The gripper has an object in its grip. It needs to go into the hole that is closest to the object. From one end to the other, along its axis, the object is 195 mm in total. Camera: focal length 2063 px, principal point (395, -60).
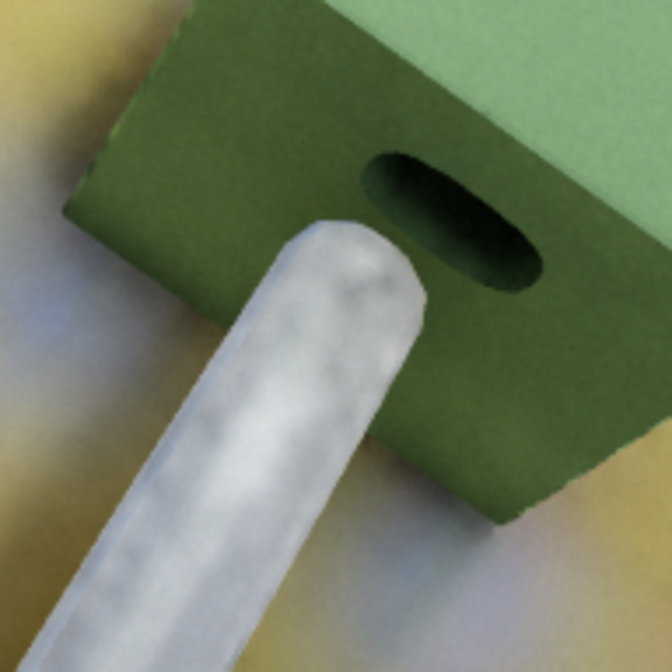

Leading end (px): (382, 241)
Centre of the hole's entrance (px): (451, 223)
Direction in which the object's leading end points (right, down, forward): [0.47, -0.65, 0.61]
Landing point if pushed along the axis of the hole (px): (420, 180)
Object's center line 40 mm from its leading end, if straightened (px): (150, 620)

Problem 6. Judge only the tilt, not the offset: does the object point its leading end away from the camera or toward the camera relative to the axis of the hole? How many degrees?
Toward, 1 degree

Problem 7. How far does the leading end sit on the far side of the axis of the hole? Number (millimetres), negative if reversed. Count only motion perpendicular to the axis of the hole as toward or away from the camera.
-3.6

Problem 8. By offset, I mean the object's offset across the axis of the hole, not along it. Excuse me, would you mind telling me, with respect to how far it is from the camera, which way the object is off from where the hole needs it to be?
Too near the camera

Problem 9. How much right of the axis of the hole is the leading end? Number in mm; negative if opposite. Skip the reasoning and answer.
-4.5
